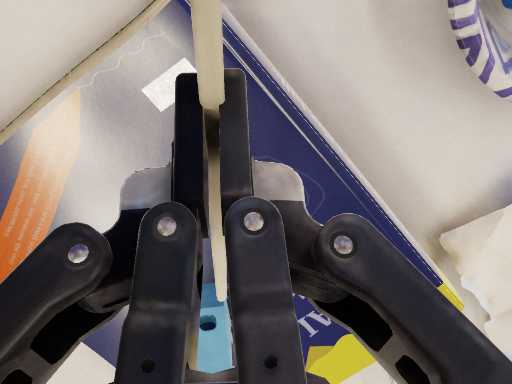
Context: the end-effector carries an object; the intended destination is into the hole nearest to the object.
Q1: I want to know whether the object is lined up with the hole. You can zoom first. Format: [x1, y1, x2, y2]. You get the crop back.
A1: [160, 260, 260, 360]
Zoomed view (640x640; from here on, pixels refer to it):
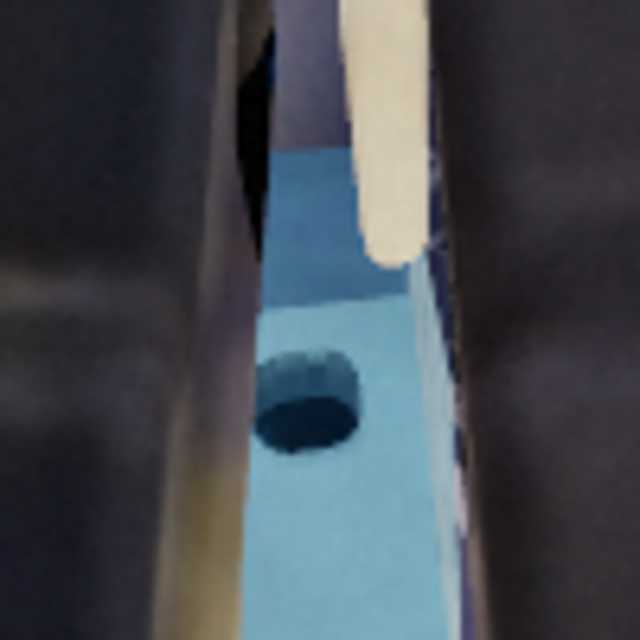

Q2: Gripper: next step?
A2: Shift the object 6.8 mm to the left and 1.7 mm nearer to the camera. Then push it straight in.
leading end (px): [395, 245]
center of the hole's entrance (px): [304, 400]
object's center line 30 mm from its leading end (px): [386, 83]
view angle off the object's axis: 19.3 deg
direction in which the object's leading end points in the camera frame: [-0.03, 0.49, 0.87]
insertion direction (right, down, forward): [-0.05, 0.46, 0.88]
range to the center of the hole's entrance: 30.5 cm
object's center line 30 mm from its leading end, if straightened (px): [397, 95]
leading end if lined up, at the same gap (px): [297, 273]
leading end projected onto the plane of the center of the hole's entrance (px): [394, 374]
